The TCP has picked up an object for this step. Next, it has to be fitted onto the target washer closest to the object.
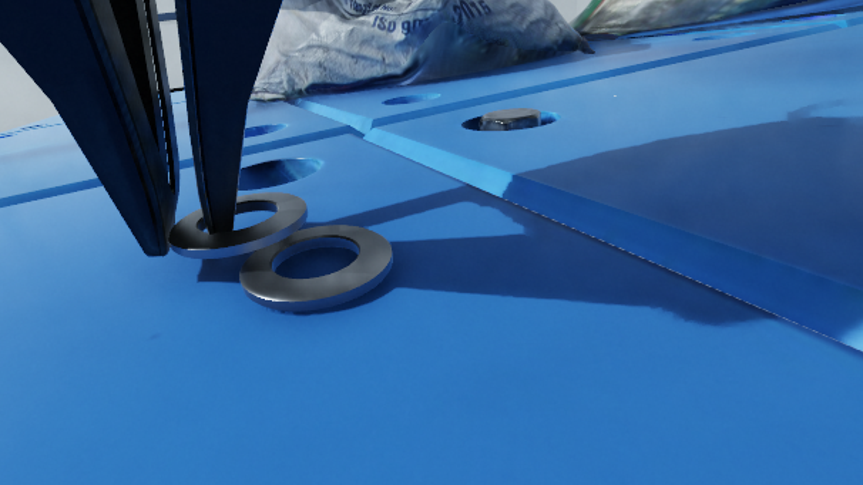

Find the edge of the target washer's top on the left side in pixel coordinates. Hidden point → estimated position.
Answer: [237, 273]

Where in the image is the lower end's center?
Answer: [241, 226]

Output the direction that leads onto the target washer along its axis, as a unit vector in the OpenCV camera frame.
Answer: [0.15, 0.90, 0.41]

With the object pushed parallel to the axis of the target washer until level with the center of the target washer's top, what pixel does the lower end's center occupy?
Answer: [245, 241]

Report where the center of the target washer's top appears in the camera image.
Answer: [314, 254]

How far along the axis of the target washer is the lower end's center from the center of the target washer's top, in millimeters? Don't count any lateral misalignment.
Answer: 3.6 mm

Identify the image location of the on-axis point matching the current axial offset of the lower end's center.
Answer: [311, 238]

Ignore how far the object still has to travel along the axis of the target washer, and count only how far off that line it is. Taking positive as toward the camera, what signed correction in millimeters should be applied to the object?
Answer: +14.9 mm

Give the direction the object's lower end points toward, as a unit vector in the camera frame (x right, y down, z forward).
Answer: [0.15, 0.90, 0.41]

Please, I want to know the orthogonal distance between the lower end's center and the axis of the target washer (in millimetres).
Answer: 20.0 mm
